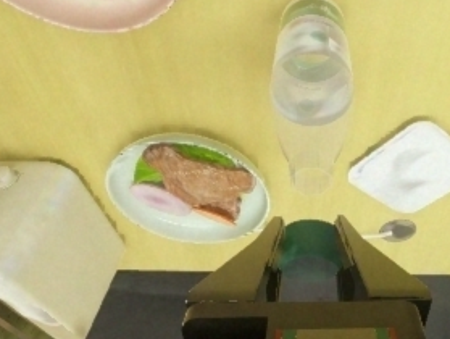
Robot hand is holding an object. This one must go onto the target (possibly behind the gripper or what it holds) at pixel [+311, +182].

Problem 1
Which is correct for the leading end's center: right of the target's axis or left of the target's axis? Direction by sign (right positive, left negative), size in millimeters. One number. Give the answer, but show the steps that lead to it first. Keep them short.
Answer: Leading end at (310, 236), target at (311, 182)
Gap along the axis ≈ 32.5 mm
Pushed straight on, it lands at (311, 188)
Its miss has a component of 0.4 px left
Scale that way ≈ 1.76 px/mm
Offset = 0.4 / 1.76 = 0.2 mm
Answer: -0.2

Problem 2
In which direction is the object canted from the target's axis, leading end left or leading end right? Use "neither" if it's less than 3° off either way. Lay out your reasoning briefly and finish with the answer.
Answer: Leading end at (310, 236)
10 mm back along its center line: (310, 254)
If it were straight, that would be at (310, 253)
The difference has a component of 0.3 px left
At about 2.04 px/mm, that's 0.3 / 2.04 = 0.1 mm
Its rear end leans asin(0.1 / 10) = 1° that way, so its leading end points right
Answer: neither

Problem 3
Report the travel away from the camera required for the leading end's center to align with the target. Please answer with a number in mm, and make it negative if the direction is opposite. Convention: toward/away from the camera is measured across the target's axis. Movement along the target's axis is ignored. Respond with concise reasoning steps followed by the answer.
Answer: Leading end at (310, 236), target at (311, 182)
Gap along the axis ≈ 32.5 mm
Pushed straight on, it lands at (311, 188)
Its miss has a component of 6.4 px farther from the camera
Scale that way ≈ 1.19 px/mm
Offset = 6.4 / 1.19 = 5.4 mm
Answer: -5.4
